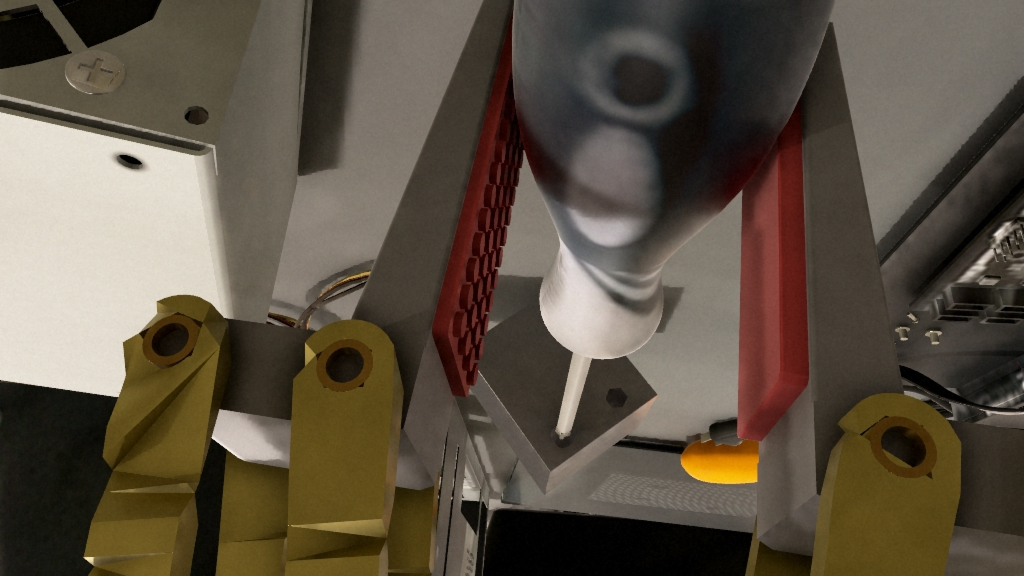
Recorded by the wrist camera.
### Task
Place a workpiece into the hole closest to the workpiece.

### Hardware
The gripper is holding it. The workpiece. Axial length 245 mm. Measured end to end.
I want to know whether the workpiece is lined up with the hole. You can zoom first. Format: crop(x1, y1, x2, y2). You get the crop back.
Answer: crop(510, 390, 610, 490)
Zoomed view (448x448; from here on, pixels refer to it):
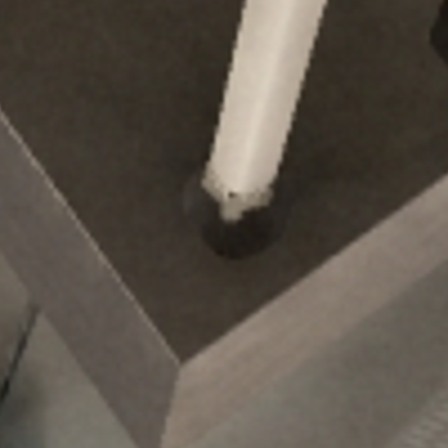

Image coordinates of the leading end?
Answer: (233, 202)

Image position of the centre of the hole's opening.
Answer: (238, 203)

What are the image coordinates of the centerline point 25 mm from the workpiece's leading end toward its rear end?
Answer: (251, 125)

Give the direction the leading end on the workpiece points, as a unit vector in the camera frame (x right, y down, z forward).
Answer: [0.00, 0.44, 0.90]

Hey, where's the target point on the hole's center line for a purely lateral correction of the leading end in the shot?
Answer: (238, 201)

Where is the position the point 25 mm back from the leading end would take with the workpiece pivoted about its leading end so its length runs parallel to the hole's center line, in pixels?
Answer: (253, 125)

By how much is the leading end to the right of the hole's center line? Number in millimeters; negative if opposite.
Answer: -0.5

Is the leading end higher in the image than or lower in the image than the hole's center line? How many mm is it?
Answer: lower, 0.1 mm

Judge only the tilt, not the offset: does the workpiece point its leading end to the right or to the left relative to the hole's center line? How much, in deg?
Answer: right, 0.4°
